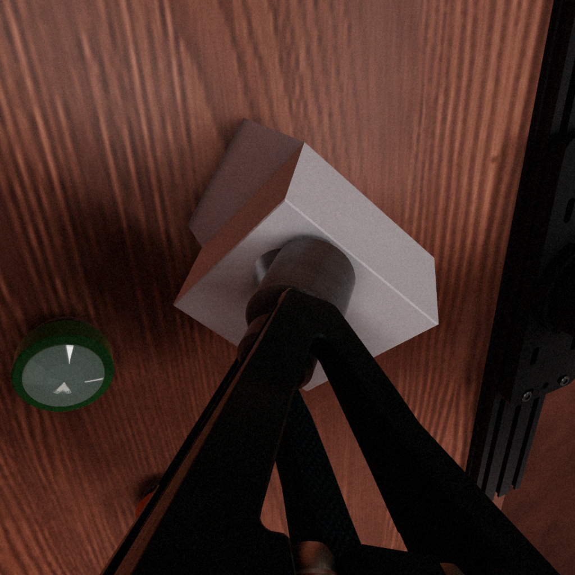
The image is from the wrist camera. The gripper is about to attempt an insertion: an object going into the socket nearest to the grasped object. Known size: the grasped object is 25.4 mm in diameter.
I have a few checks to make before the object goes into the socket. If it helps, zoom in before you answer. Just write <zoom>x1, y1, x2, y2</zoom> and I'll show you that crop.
<zoom>210, 170, 440, 400</zoom>
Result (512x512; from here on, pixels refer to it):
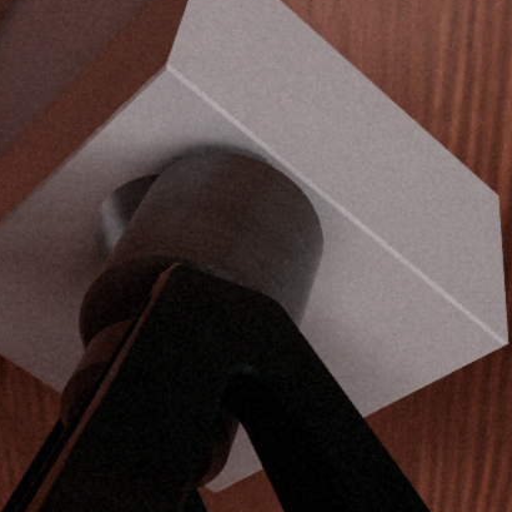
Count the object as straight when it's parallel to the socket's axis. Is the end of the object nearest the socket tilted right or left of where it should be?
right
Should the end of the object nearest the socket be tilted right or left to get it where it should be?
left
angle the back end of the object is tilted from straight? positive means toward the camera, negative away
+7°
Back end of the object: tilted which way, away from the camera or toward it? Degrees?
Toward the camera, 7°
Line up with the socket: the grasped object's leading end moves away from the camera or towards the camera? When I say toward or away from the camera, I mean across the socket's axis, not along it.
Away
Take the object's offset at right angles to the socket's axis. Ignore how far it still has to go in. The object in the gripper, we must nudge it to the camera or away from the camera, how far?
Away from the camera, 10.0 mm.
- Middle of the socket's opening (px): [182, 244]
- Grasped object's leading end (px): [231, 232]
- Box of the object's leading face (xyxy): [143, 149, 324, 307]
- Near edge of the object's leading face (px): [253, 154]
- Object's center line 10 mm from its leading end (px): [213, 273]
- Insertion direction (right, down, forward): [0.18, -0.68, 0.71]
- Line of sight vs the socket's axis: 44°
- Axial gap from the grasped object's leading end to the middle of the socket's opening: 5.8 mm
